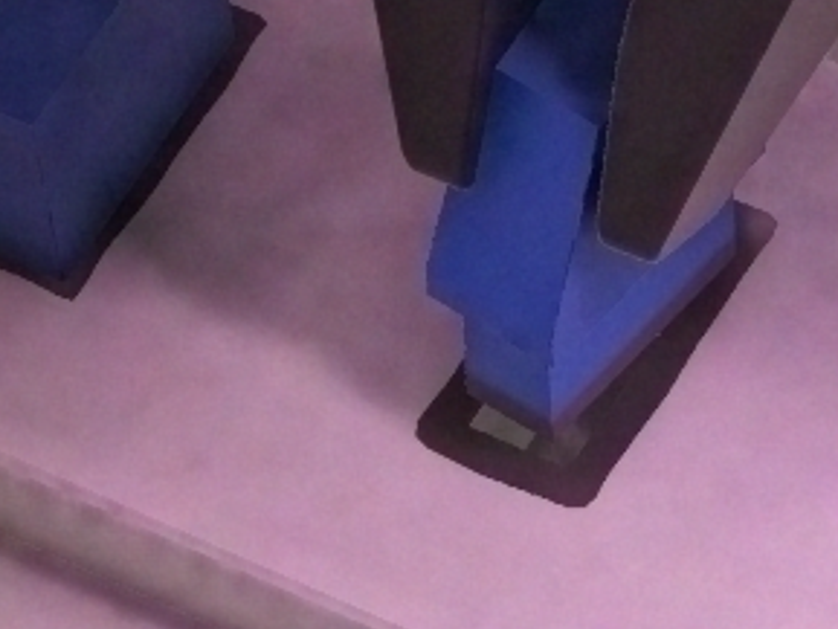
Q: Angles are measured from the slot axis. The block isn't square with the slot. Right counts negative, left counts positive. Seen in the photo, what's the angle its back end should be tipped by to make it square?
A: 2°
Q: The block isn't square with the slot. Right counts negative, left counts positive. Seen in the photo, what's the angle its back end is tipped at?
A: -2°
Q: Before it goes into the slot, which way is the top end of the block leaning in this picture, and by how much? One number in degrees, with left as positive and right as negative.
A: -2°
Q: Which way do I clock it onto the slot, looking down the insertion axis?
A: Counterclockwise
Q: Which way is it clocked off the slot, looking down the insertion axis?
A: Clockwise
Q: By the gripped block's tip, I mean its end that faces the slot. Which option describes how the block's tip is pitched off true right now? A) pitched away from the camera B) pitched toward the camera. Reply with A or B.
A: B
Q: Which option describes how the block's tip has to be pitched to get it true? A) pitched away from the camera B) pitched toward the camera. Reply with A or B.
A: A
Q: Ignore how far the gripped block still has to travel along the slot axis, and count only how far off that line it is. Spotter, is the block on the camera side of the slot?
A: Yes
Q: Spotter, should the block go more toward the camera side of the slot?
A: No
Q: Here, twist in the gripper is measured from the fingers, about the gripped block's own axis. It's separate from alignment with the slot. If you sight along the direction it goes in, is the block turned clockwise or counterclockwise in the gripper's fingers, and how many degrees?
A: Clockwise, 10 degrees
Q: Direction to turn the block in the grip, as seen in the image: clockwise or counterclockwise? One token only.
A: counterclockwise
